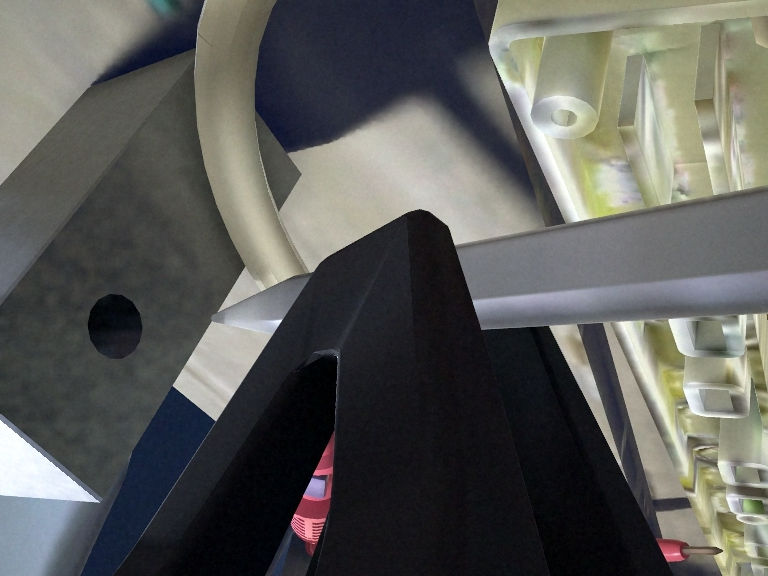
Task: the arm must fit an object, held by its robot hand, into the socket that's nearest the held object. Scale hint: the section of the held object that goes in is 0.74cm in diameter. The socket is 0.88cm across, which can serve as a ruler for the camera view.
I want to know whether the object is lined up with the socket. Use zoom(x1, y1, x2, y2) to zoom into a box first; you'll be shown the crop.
zoom(0, 220, 340, 560)
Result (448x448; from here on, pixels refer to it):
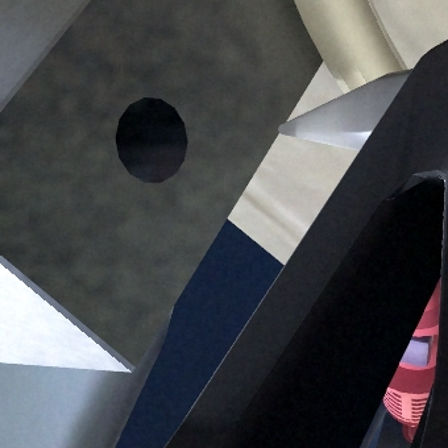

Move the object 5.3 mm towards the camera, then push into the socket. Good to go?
No. Swing the object's back end 14 degrees away from the camera, pivoting on its leading end. Then make that move, and guide it straight in.

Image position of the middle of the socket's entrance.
[152, 140]

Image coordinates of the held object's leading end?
[283, 129]

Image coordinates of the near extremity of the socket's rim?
[115, 144]

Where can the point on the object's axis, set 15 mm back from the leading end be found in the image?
[365, 119]

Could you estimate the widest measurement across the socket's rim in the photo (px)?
85 px

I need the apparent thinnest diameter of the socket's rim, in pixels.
71 px

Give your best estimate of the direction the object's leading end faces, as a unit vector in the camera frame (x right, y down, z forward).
[-0.63, 0.09, 0.77]

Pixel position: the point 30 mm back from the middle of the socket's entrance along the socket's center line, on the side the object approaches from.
[370, 116]

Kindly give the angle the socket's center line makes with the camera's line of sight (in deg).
37 degrees

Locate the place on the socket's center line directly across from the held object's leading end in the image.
[241, 130]

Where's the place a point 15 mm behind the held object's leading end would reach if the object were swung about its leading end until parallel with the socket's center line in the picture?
[397, 116]
